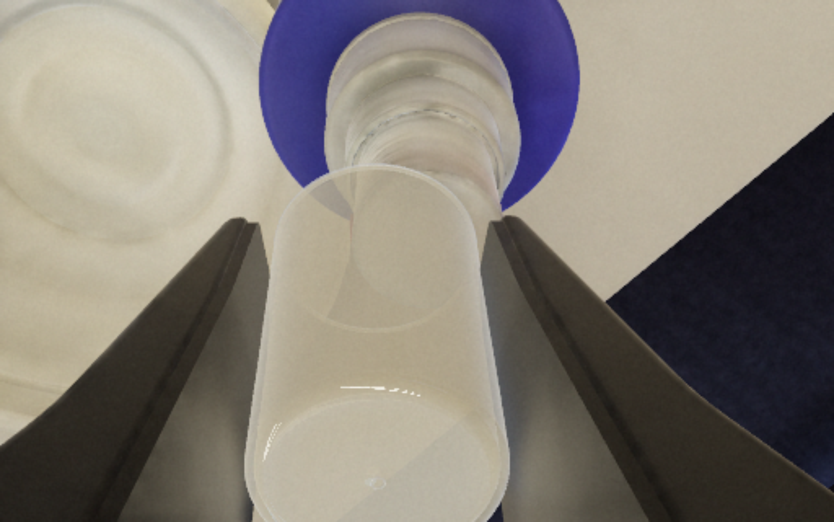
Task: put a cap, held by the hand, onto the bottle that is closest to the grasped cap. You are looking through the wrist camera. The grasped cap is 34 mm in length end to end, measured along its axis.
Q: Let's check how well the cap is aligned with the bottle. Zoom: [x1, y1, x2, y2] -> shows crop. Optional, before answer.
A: [180, 52, 650, 522]
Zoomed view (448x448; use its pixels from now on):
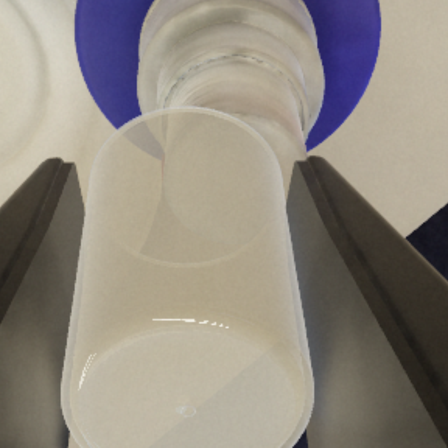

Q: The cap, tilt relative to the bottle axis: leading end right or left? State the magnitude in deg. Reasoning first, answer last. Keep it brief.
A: Leading end at x=186, y=191
30 mm back along its center line: x=187, y=379
If it were straight, that would be at x=182, y=356
The difference has a component of 3.7 px right
At about 11.5 px/mm, that's 3.7 / 11.5 = 0.3 mm
Its tail end leans asin(0.3 / 30) = 1° that way, so its leading end points left
So: left, 1 degree

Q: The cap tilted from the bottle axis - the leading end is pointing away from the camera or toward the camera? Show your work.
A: If it were straight, the cap would be seen about 28° from end-on
It's seen about 34° from end-on
Its tail end leans 34 - 28 = 6° away from the camera, so its leading end points toward the camera
So: toward
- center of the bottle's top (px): x=237, y=184
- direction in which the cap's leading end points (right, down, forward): [-0.04, -0.56, 0.83]
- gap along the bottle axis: 1.6 mm
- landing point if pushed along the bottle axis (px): x=186, y=184
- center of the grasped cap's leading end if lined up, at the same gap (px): x=238, y=191
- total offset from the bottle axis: 5.9 mm
